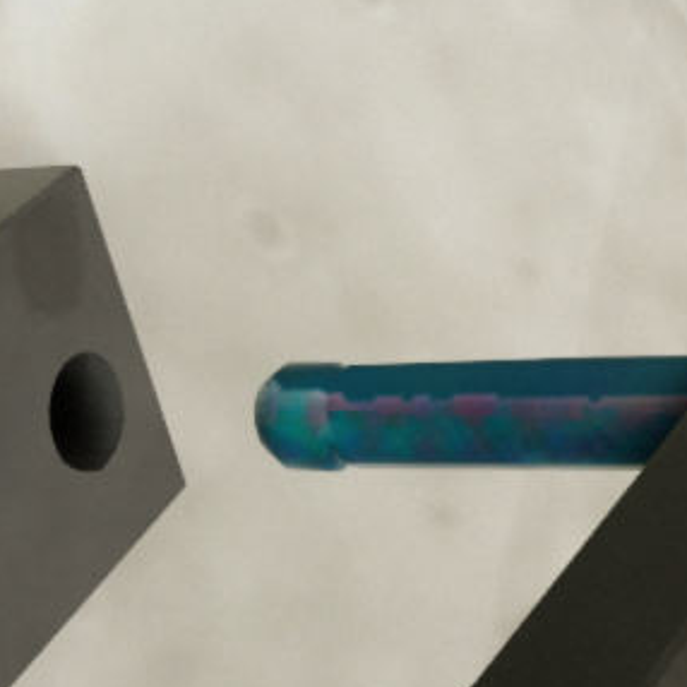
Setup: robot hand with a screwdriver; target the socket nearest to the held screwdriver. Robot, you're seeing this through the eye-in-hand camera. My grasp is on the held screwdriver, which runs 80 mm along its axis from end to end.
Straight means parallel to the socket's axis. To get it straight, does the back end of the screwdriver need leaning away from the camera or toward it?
Toward the camera

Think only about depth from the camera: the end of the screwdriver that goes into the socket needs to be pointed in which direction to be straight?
Away from the camera
